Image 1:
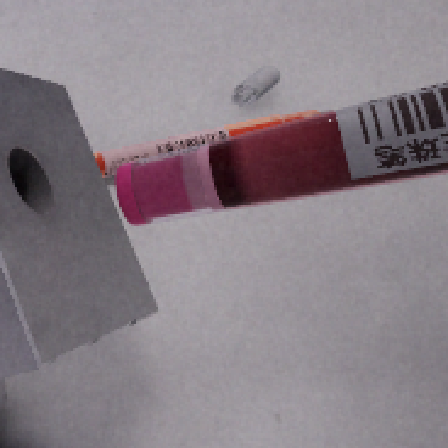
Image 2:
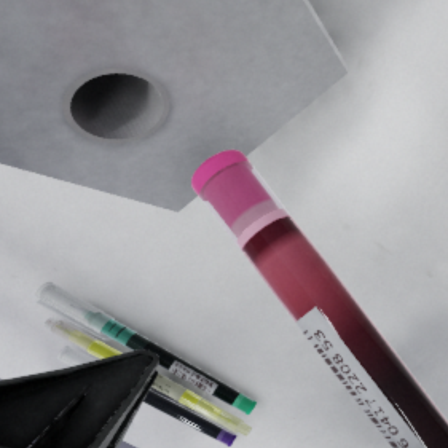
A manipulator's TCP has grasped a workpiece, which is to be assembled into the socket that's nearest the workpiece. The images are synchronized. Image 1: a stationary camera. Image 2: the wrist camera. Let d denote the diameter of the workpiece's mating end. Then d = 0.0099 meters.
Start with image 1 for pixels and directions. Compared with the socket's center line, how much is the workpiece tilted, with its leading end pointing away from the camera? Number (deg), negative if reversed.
-2

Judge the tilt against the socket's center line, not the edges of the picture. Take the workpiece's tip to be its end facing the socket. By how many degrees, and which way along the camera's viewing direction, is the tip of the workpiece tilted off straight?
2° toward the camera

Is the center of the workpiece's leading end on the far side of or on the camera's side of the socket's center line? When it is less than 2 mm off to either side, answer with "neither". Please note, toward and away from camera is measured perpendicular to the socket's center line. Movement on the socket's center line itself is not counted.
far side

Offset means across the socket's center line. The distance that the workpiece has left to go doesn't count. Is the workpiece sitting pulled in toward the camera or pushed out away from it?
Pushed out away from the camera, 3.6 mm.

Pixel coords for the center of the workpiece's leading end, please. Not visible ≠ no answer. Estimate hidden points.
x=125, y=196

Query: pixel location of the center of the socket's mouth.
x=31, y=180

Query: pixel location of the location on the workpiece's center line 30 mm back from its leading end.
x=375, y=143

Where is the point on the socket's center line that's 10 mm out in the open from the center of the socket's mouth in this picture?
x=86, y=153

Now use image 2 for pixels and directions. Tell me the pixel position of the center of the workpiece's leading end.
x=216, y=168

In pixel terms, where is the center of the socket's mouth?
x=120, y=109

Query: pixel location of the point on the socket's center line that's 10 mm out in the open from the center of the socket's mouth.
x=152, y=166

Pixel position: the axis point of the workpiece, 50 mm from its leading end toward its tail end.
x=402, y=410

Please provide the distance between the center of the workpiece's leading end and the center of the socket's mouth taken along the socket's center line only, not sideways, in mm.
11.1 mm

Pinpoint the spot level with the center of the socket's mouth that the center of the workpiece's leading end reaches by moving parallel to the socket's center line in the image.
x=183, y=110

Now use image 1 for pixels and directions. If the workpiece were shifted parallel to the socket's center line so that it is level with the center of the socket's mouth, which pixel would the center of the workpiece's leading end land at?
x=62, y=222

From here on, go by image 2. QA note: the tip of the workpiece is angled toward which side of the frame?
Left
